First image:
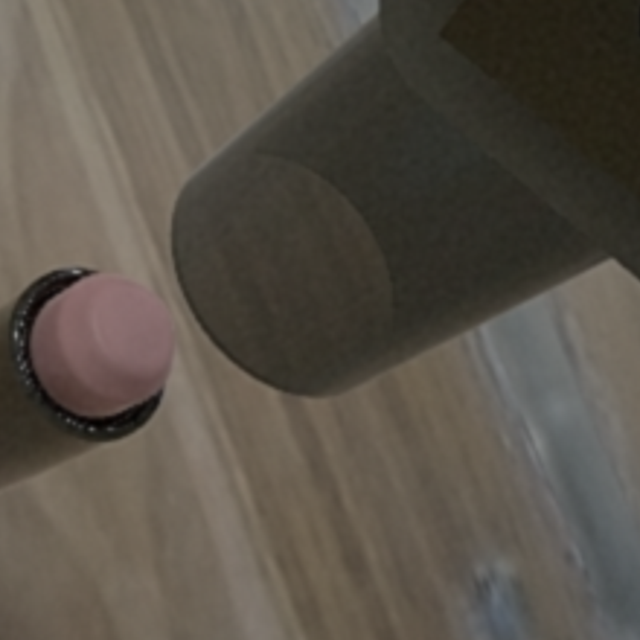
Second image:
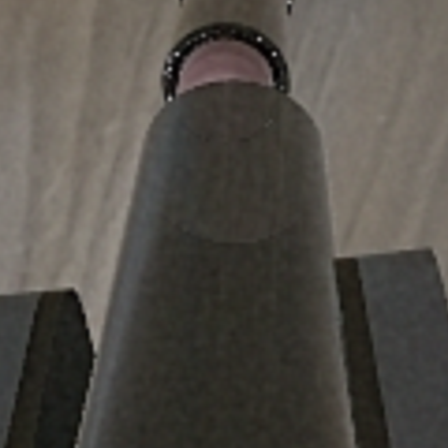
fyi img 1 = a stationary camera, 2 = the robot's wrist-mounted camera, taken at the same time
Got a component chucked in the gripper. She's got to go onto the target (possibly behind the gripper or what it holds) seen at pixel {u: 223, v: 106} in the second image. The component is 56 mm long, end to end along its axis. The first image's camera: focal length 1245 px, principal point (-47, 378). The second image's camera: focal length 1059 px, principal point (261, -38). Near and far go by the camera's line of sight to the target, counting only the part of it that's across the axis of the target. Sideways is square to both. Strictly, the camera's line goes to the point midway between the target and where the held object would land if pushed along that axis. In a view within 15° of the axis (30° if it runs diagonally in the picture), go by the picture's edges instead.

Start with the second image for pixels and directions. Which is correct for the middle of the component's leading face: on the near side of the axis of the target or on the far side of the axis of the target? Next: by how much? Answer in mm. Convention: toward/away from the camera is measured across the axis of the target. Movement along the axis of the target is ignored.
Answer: 1.8 mm to the near side
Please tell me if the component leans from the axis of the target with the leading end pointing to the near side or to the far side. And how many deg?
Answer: 4 deg to the near side
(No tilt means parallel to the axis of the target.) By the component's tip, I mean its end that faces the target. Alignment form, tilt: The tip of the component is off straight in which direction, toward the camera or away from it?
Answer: The tip is off straight by 4° toward the camera.
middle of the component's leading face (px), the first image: (287, 269)
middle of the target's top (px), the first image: (135, 326)
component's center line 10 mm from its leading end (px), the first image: (386, 203)
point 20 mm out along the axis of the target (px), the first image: (295, 234)
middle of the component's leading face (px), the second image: (233, 164)
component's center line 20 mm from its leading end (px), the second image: (227, 287)
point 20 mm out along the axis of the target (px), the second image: (214, 182)
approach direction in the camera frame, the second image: [0.01, -0.25, 0.97]
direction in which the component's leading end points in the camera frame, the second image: [0.00, -0.32, 0.95]
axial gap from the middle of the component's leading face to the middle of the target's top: 19.4 mm
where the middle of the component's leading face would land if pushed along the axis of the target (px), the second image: (239, 93)
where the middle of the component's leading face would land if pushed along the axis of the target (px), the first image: (132, 354)
